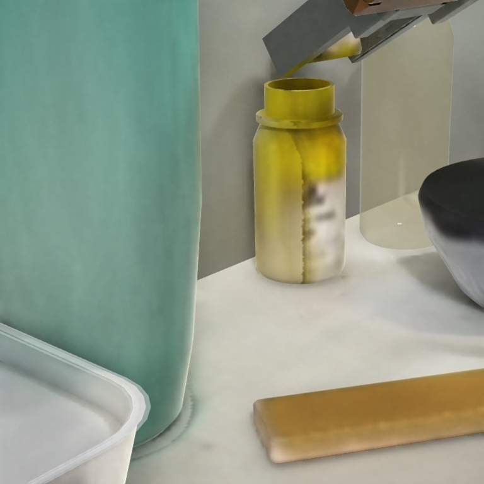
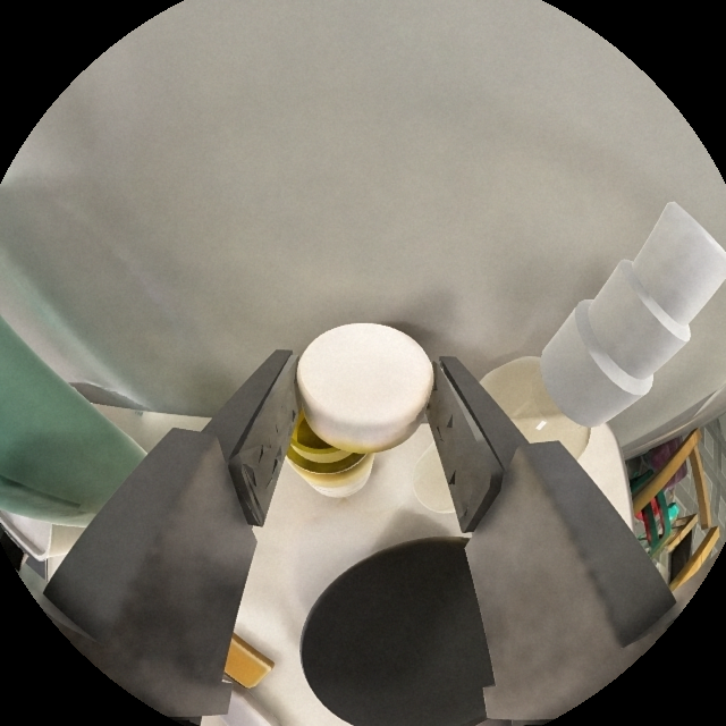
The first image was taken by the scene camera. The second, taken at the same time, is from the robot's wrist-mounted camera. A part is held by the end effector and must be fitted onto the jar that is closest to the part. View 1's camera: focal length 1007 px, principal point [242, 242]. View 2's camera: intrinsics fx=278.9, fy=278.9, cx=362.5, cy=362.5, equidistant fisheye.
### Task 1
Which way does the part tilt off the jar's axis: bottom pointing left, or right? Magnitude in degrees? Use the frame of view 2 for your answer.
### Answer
left, 2 degrees

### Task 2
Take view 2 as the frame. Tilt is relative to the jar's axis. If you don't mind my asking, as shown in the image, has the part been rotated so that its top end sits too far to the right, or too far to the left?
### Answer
Its top end sits 2° too far to the right.

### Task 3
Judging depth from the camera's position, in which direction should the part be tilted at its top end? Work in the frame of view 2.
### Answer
Toward the camera's position

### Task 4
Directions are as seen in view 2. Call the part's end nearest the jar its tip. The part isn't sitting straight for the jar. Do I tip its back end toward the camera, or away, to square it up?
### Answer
Toward

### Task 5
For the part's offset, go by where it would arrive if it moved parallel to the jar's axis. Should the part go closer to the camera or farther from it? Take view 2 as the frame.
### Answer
Farther

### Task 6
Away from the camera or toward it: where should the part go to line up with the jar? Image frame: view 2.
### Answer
Away from it
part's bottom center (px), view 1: [320, 60]
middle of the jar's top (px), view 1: [299, 84]
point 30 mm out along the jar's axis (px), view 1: [298, 0]
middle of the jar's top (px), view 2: [321, 409]
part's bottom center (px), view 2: [364, 401]
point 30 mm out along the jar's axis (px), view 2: [304, 346]
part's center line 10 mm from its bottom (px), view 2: [365, 375]
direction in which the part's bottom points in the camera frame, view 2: [-0.03, 0.70, 0.71]
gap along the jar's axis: 7.3 mm
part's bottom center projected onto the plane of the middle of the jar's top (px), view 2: [363, 412]
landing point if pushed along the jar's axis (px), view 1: [320, 79]
